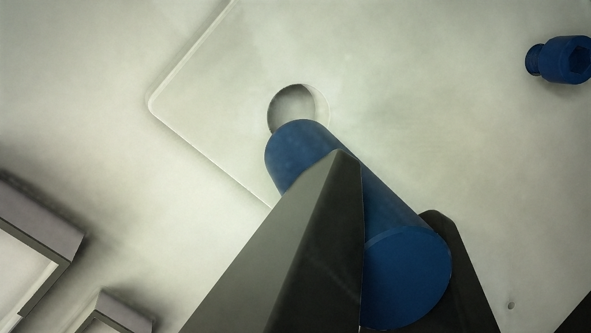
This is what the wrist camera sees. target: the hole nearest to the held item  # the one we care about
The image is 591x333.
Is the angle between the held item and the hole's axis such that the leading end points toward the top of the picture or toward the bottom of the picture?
Up
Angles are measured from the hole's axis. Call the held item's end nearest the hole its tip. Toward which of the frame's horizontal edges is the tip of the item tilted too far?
Toward the top edge
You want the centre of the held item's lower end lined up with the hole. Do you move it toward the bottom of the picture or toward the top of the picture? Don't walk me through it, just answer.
Up
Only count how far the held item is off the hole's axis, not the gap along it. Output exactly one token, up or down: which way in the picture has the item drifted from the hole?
down
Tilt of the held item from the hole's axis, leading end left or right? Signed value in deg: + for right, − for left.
-1
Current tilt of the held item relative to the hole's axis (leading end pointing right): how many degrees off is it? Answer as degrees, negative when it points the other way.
-1
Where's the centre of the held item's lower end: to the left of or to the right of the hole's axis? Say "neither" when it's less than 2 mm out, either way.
Left
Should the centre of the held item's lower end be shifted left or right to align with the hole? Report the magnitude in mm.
Right, 5.3 mm
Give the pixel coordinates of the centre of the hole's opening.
(299,116)
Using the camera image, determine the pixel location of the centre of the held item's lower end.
(299,153)
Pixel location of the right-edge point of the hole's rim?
(329,115)
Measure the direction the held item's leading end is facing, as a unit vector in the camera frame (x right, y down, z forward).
[-0.26, -0.37, 0.89]
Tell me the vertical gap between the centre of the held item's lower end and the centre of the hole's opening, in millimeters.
21.7 mm
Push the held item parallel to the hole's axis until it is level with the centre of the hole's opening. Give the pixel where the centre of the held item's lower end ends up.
(279,136)
